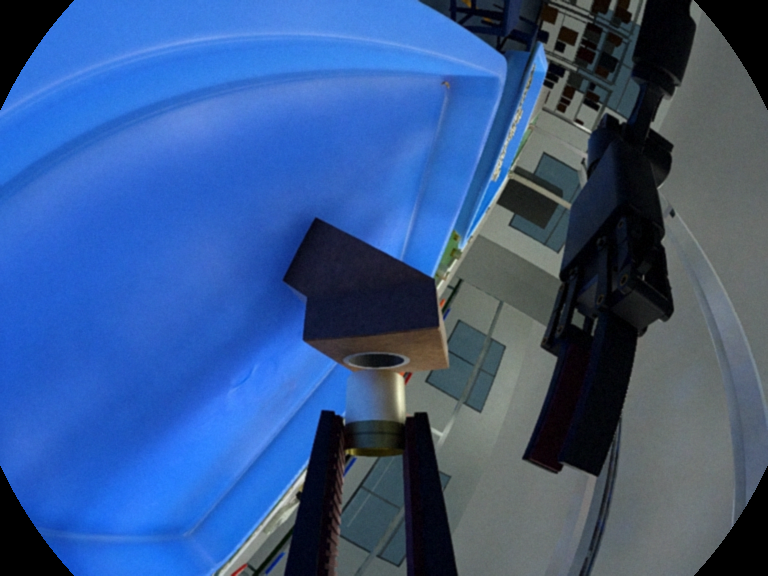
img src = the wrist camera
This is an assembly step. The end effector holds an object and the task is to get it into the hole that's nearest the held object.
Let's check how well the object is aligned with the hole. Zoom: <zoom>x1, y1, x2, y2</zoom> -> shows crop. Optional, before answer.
<zoom>290, 320, 460, 490</zoom>
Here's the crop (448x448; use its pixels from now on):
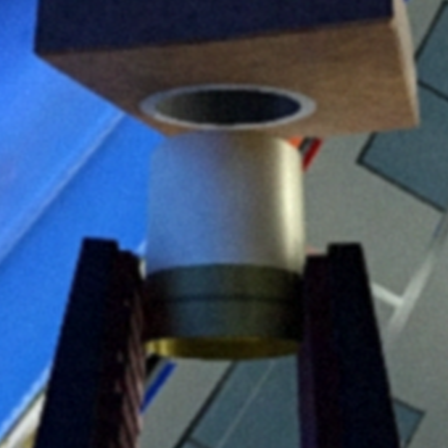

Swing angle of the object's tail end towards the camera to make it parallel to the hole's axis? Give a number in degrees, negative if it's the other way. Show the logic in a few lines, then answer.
If it were straight, the object would be seen about 79° from end-on
It's seen about 67° from end-on
Its tail end leans 79 - 67 = 12° towards the camera, so its leading end points away from the camera
Answer: -12

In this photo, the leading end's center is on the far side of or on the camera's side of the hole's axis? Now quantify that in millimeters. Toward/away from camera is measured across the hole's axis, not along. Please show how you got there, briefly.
Leading end at [225, 158], hole at [228, 109]
Gap along the axis ≈ 9.5 mm
Pushed straight in, it lands at [225, 100]
Its miss has a component of 9.1 px towards the camera
Scale that way ≈ 1.57 px/mm
Offset = 9.1 / 1.57 = 5.8 mm
Answer: 5.8 mm to the camera's side

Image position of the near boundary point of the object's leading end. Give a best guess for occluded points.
[225, 126]

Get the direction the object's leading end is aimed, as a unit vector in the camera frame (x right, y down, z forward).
[-0.01, -0.75, 0.66]

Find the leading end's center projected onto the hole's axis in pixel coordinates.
[228, 165]

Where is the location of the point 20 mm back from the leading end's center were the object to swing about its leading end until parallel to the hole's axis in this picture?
[226, 286]

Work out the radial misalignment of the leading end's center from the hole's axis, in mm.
5.8
